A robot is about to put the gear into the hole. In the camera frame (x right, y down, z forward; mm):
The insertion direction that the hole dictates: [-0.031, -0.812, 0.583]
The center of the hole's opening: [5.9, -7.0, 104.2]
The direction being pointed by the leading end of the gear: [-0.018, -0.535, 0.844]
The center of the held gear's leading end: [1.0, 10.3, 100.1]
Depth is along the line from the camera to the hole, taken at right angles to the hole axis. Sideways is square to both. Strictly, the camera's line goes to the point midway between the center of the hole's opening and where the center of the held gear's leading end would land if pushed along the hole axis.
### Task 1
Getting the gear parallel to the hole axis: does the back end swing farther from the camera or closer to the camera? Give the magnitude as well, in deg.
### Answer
22 degrees farther

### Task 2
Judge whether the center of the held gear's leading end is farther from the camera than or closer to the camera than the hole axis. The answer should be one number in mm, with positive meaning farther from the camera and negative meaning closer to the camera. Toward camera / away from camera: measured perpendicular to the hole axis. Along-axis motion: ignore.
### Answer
6.3

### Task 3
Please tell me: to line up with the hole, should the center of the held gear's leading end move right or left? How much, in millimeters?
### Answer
5.9 mm right

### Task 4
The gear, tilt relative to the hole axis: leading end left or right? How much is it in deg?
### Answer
1 degree left
